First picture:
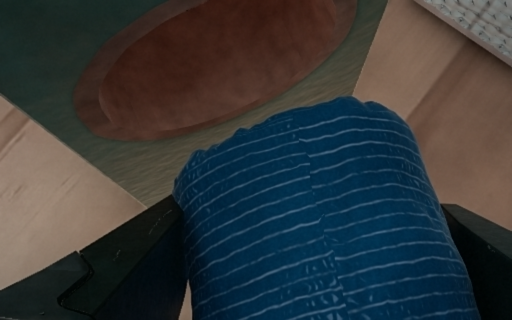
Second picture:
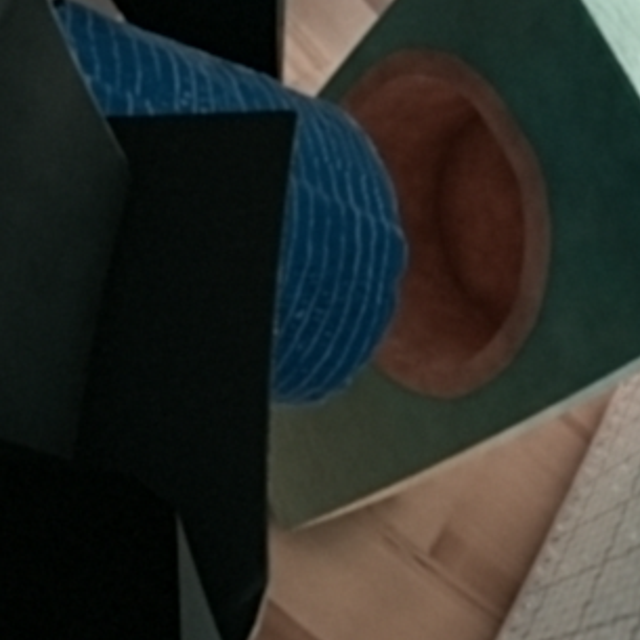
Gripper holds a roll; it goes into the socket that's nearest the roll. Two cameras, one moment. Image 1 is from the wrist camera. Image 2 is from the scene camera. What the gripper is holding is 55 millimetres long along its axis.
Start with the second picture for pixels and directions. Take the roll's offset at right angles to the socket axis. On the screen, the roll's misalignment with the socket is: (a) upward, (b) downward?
(b) downward
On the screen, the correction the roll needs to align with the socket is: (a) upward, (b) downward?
(a) upward
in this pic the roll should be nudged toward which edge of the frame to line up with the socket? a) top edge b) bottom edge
a
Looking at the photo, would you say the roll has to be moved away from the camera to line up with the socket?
Yes
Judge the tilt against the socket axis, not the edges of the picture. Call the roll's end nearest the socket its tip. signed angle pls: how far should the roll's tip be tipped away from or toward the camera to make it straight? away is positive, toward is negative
-4°
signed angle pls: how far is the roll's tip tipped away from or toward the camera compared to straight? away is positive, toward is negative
+4°
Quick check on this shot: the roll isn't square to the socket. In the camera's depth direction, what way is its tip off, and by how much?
Away from the camera, 4°
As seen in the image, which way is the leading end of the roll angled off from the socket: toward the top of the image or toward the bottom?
bottom
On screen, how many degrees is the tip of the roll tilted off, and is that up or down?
14°, down
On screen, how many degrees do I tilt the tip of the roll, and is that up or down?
14°, up
